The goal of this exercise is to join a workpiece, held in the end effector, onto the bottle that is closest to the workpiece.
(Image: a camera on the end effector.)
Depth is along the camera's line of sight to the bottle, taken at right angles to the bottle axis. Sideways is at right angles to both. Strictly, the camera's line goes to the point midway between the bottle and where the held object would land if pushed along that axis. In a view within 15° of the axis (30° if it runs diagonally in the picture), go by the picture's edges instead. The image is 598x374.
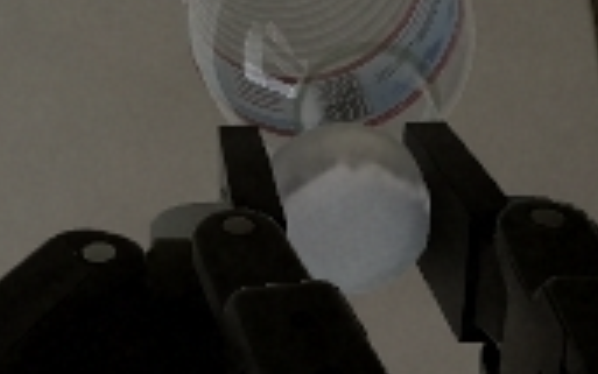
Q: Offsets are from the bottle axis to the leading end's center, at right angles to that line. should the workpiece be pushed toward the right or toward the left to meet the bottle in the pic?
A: toward the right
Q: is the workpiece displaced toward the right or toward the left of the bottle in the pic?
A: toward the left
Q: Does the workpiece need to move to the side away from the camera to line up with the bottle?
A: No
